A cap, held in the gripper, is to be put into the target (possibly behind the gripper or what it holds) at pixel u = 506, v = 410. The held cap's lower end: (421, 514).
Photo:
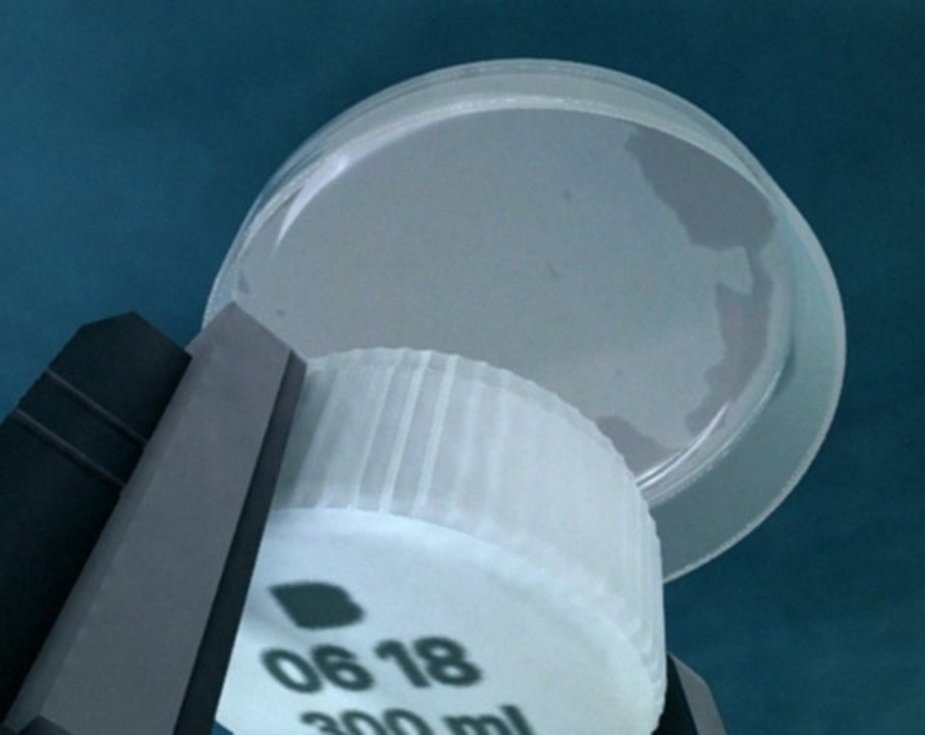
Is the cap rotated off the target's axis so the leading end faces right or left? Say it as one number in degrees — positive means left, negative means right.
-8

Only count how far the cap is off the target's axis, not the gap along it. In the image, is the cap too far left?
Yes

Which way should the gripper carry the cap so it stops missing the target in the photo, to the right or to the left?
It should carry it to the right.

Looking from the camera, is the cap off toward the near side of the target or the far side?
Far side

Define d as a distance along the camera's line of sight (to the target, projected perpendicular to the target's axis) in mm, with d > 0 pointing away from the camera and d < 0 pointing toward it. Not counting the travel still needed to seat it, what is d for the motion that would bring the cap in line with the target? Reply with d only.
-4.8

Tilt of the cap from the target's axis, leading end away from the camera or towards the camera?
Towards

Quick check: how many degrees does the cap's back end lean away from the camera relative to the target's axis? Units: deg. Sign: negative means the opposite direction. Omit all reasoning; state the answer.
4

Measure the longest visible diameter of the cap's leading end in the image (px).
433

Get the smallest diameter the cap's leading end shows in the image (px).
285

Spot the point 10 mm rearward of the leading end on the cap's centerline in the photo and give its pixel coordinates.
(400, 605)

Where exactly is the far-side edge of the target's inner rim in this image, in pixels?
(501, 610)

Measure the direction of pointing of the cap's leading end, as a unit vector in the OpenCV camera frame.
[0.22, -0.62, 0.75]

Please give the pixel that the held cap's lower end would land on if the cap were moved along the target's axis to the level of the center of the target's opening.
(424, 448)
